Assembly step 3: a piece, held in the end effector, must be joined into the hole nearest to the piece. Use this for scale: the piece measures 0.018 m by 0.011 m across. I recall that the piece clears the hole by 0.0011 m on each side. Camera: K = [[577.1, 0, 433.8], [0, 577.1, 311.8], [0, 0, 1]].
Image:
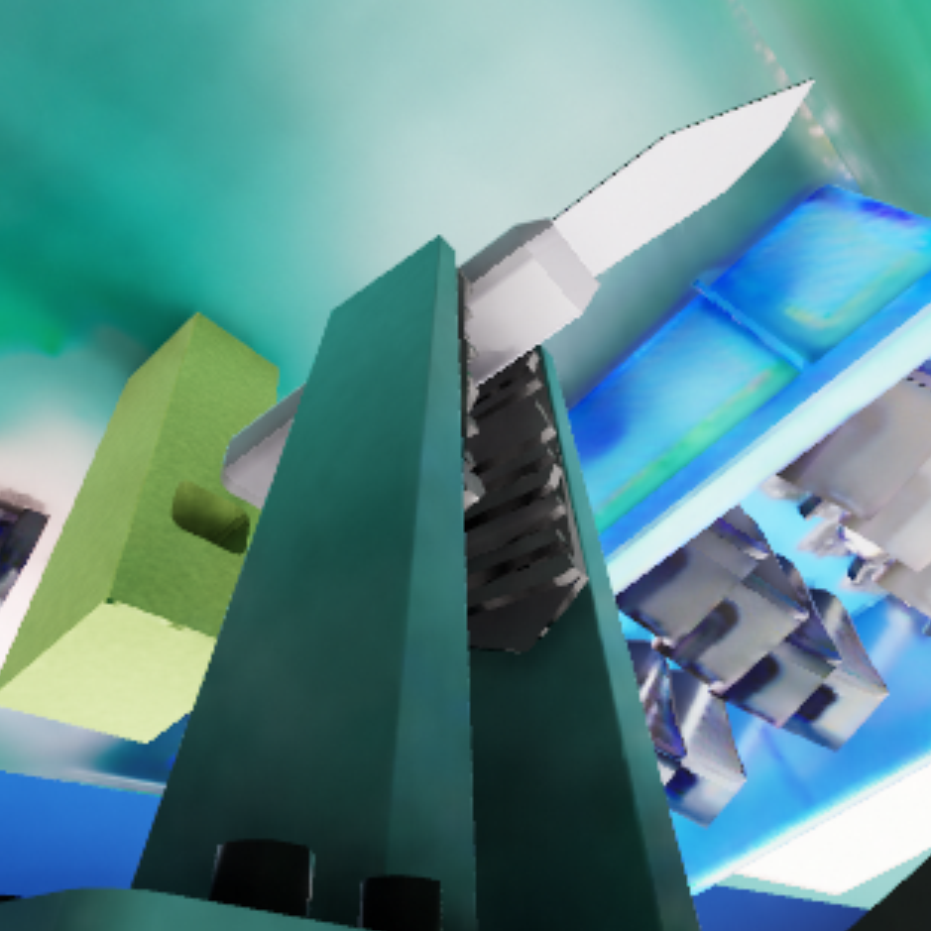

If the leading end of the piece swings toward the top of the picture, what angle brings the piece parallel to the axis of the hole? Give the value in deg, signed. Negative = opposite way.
-3.9

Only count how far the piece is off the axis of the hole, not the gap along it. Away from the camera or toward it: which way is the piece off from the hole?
toward

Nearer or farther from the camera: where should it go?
farther

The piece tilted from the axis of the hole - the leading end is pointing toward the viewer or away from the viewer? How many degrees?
away, 4.0 degrees

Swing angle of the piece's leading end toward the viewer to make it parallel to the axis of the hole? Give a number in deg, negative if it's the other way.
4.0

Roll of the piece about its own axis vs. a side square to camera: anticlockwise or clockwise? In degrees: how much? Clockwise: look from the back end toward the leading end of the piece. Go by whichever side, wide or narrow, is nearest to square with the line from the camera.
anticlockwise, 34.1 degrees

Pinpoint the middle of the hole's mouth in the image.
x=212, y=517

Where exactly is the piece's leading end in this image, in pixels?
x=249, y=484

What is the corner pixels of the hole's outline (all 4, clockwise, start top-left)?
x=179, y=475, x=250, y=512, x=246, y=559, x=167, y=522

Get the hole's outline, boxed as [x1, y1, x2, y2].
[167, 475, 250, 559]

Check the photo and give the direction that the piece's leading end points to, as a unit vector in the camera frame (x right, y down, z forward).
[-0.77, 0.57, 0.28]

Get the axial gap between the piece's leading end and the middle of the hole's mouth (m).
0.021 m

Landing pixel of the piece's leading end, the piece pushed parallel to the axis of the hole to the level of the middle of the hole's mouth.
x=178, y=545
